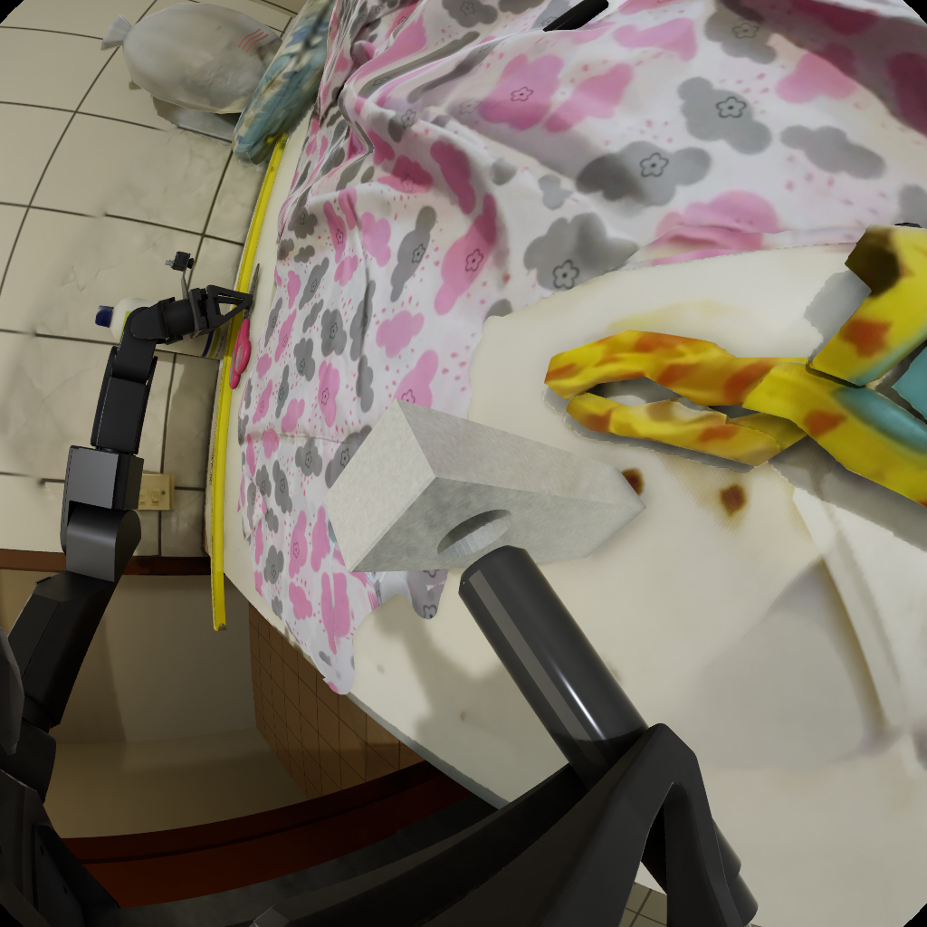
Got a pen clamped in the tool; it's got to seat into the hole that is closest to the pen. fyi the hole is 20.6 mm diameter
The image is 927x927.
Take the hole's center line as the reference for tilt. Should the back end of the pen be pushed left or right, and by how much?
Left, 5.0°
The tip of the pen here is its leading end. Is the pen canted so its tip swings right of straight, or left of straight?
Left
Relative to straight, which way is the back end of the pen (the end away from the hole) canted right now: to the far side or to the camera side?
Far side
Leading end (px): (486, 562)
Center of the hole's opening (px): (475, 535)
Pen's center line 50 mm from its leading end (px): (604, 737)
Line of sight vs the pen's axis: 77.0°
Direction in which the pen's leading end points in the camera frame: [-0.52, -0.74, 0.43]
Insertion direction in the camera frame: [-0.42, -0.74, 0.53]
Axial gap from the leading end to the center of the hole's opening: 7.6 mm
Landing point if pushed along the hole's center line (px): (472, 536)
